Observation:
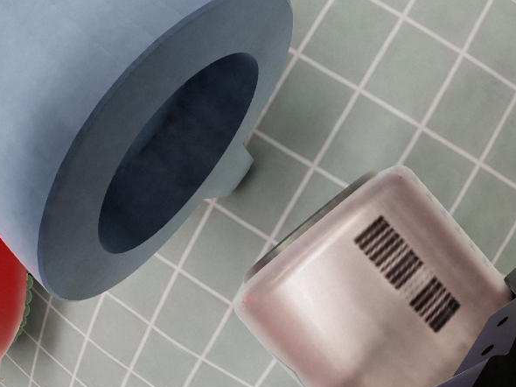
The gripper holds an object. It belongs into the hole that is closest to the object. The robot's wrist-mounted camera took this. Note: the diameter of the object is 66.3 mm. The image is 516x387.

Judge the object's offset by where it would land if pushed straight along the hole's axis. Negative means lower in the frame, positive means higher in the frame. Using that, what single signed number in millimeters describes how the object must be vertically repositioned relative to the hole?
-6 mm
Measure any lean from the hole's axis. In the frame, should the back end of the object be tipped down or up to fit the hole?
up
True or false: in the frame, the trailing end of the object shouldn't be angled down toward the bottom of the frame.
True
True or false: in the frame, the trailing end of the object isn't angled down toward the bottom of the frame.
False
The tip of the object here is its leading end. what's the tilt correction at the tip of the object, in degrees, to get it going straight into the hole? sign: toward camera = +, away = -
+3.9°
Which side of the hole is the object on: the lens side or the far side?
the far side
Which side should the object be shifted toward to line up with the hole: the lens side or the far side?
the lens side
